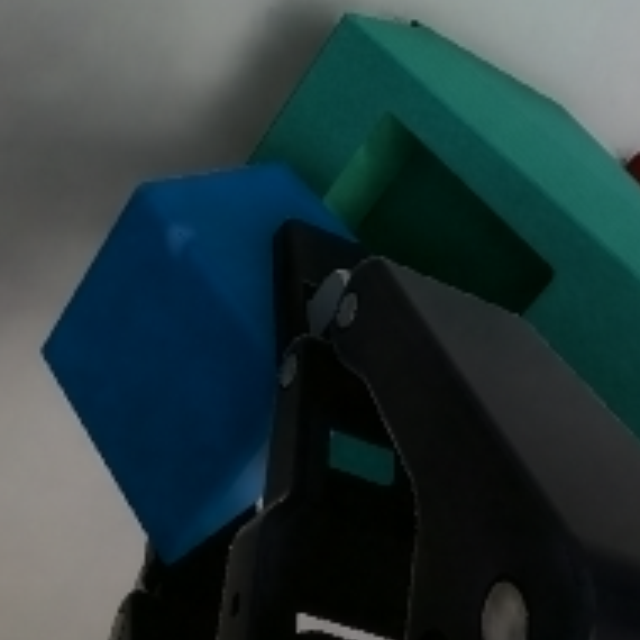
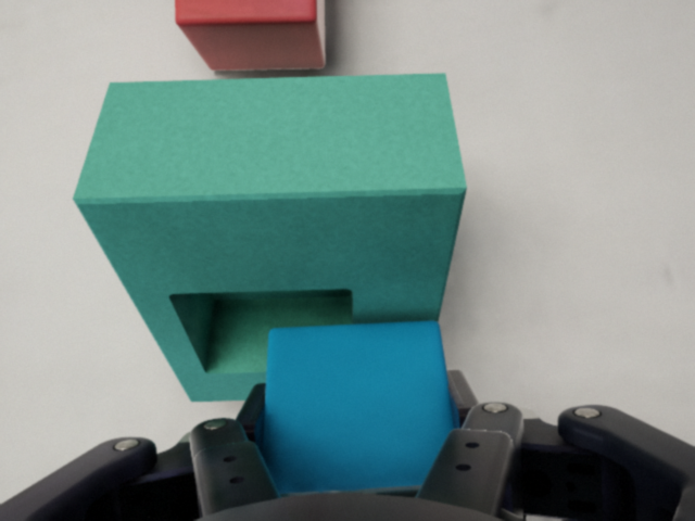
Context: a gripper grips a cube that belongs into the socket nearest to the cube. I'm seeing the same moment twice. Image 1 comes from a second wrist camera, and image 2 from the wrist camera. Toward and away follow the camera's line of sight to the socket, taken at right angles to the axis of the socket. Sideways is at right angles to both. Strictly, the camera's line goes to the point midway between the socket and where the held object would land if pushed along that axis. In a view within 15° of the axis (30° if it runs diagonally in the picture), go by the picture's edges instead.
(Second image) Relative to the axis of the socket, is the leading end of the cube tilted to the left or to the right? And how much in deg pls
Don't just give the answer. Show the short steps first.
Leading end at (355, 364)
30 mm back along its center line: (360, 455)
If it were straight, that would be at (358, 458)
The difference has a component of 1.0 px to the right
At about 3.42 px/mm, that's 1.0 / 3.42 = 0.3 mm
Its rear end leans asin(0.3 / 30) = 1° that way, so its leading end points to the left
Answer: 1° left

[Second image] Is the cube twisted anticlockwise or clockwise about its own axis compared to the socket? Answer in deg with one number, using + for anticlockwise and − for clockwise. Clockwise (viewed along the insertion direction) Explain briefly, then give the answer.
Across its leading end, its midline runs from (278, 368) to (432, 360)
Matched to the socket, that would run from (278, 367) to (432, 361)
So it's rolled about 1° anticlockwise
Answer: 1

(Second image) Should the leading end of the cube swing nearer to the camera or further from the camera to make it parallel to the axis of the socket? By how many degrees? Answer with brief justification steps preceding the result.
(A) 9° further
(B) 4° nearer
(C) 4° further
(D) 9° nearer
Leading end at (355, 364)
30 mm back along its center line: (360, 455)
If it were straight, that would be at (358, 458)
The difference has a component of 2.1 px nearer to the camera
At about 1.11 px/mm, that's 2.1 / 1.11 = 1.9 mm
Its rear end leans asin(1.9 / 30) = 4° that way, so its leading end points further from the camera
Answer: B

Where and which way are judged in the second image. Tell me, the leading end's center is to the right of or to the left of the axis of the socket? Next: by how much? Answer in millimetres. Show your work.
Leading end at (355, 364), socket at (271, 336)
Gap along the axis ≈ 4.2 mm
Pushed straight in, it lands at (355, 352)
Its miss has a component of 84.1 px to the right
Scale that way ≈ 3.16 px/mm
Offset = 84.1 / 3.16 = 26.6 mm
Answer: 26.6 mm right

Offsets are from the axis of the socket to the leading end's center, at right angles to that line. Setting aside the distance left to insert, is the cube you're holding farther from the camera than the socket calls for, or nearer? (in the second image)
Farther

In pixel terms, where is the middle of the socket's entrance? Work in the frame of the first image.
(401, 266)

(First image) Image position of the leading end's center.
(297, 304)

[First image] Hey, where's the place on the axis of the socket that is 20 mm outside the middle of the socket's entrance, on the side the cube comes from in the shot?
(353, 280)

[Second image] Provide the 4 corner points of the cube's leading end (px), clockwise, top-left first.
(268, 325), (439, 317), (426, 396), (286, 402)

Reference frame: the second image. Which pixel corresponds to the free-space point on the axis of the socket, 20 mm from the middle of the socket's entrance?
(267, 397)

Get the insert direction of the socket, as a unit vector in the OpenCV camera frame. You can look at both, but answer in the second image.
[-0.02, -0.81, 0.58]

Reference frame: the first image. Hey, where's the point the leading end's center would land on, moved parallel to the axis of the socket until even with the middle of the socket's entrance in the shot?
(308, 301)

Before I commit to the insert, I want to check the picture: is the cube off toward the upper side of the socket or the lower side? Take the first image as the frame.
It's off toward the lower side in the picture.

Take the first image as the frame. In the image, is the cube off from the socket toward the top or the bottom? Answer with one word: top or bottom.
bottom
